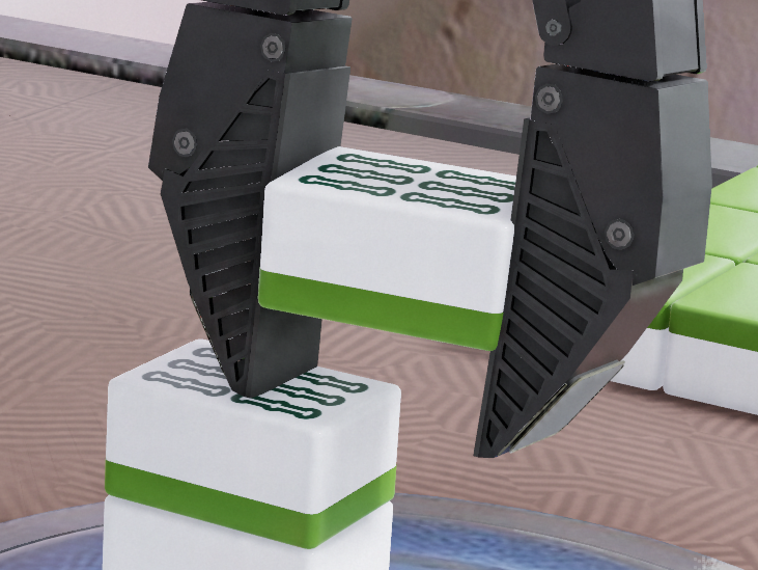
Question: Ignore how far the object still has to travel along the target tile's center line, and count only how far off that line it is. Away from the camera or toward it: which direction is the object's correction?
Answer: Away from the camera.
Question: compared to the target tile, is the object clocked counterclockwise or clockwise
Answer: counterclockwise
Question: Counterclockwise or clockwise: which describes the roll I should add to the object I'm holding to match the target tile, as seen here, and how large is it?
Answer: Clockwise, 7°.
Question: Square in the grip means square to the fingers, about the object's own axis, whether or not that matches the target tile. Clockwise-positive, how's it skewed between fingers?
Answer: -7°
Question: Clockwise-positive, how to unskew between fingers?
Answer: +7°
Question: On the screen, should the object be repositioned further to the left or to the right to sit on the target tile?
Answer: It should be repositioned further to the left.
